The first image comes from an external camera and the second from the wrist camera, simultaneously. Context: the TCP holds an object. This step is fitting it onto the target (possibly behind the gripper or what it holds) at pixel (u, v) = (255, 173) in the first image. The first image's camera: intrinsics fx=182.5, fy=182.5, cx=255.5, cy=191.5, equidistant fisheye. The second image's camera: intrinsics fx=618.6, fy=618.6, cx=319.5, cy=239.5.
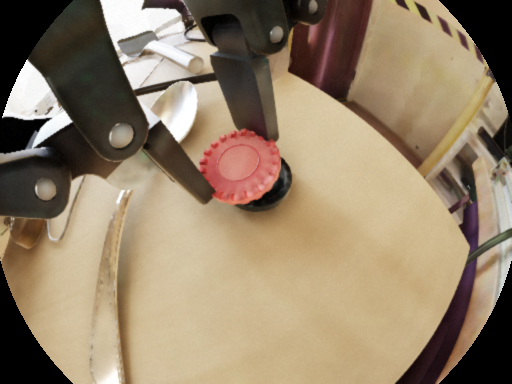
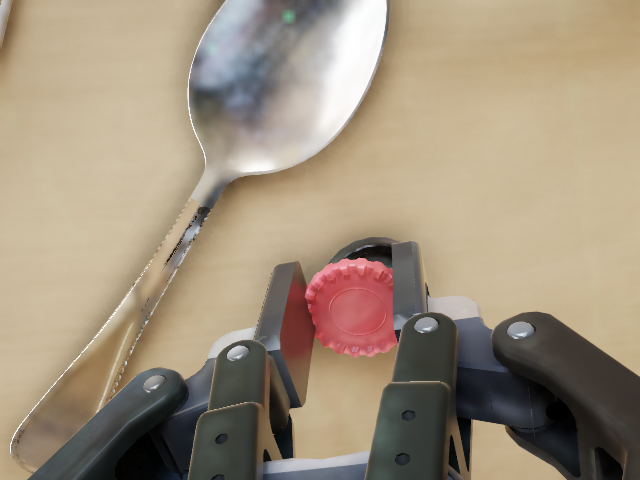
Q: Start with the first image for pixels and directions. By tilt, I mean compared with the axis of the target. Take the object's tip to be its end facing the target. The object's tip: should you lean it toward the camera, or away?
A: toward
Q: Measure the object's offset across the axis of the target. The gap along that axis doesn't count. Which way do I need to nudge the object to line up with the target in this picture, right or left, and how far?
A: Right, 6 mm
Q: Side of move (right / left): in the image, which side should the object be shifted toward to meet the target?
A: Right
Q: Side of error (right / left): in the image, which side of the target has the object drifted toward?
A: Left
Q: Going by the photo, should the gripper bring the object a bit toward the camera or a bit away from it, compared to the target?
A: A bit away from the camera, 2 mm.
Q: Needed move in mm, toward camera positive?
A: -2 mm
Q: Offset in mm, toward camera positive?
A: 2 mm
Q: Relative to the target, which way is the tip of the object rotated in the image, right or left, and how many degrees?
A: Right, 11 degrees
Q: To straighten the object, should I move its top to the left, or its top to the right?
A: Top to the right
